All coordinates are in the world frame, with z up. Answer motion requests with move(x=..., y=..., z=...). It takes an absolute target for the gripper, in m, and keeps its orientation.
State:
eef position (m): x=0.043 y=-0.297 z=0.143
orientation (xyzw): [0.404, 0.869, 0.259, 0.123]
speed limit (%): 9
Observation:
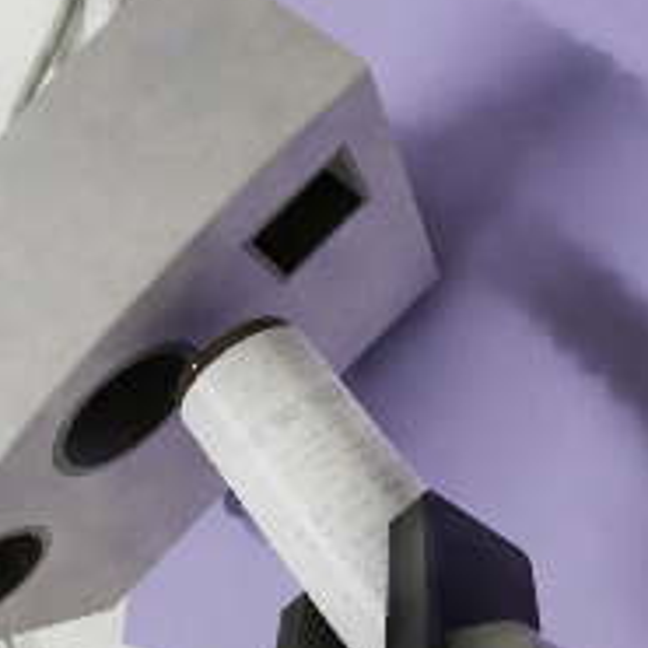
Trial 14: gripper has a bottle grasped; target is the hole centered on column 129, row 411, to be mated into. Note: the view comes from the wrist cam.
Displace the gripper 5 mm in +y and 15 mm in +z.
move(x=0.043, y=-0.292, z=0.158)
